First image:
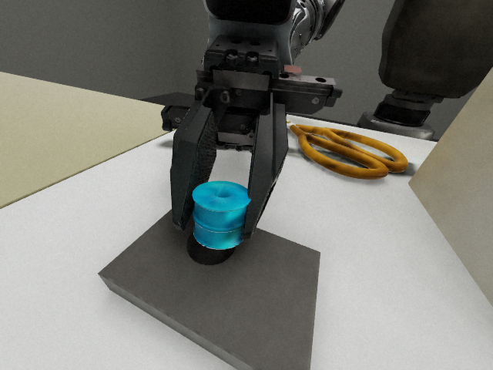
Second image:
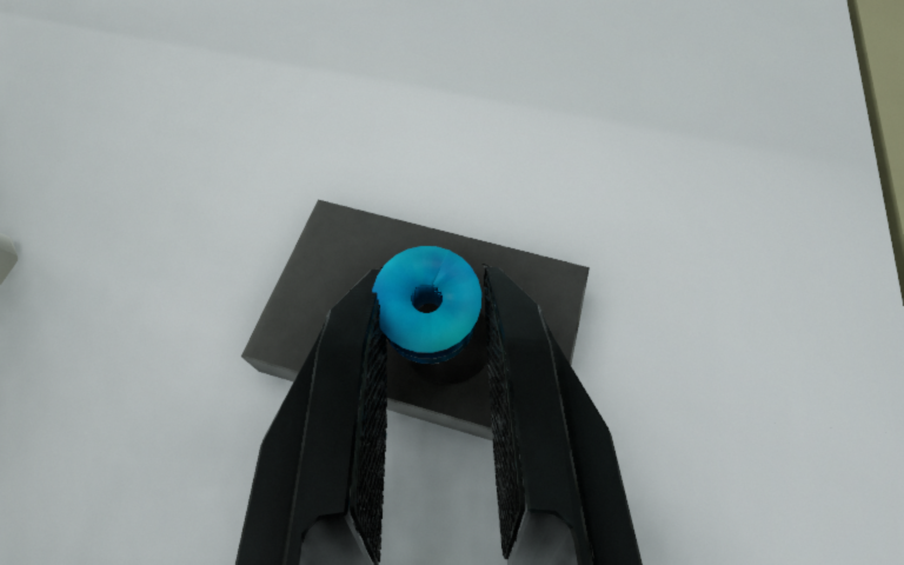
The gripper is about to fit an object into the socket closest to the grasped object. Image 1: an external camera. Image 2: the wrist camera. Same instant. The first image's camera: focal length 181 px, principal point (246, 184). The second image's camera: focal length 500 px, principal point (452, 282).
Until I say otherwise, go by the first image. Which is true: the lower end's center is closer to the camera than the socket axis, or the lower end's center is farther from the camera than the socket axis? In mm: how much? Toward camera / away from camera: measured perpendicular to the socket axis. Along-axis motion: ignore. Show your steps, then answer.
The first image: lower end at (220, 229), socket at (212, 242)
The second image: lower end at (429, 316), socket at (447, 339)
Let g be the gap along the axis, d the offset away from the first image's camera, and s the offset to the right in the first image
s ≈ 3.5 mm
In the first image it looks 4.4 mm out along the axis: 0.59 g + 0.8 d - 0.03 s = 4.4
In the second image it looks 5.0 mm out along the axis: 0.34 g - 0.91 d - 0.25 s = 5.0
Solving: g = 10.9 mm, d = -2.4 mm
Final answer: 2.4 mm closer

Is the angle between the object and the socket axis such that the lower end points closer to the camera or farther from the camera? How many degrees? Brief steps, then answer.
If it were straight, the object would be seen about 40° from end-on
It's seen about 49° from end-on
Its top leans 49 - 40 = 9° farther from the camera, so its lower end points closer to the camera
Final answer: 9° closer
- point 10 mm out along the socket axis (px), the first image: (211, 226)
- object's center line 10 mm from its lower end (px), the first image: (221, 208)
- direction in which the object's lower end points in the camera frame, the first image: [-0.11, 0.89, 0.44]
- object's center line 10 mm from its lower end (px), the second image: (427, 305)
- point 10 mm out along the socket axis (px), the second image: (447, 324)
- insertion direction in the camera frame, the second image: [-0.01, 0.44, 0.90]
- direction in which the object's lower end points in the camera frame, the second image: [-0.01, 0.28, 0.96]
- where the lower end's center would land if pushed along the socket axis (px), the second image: (430, 334)
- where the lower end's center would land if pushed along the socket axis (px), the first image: (220, 246)
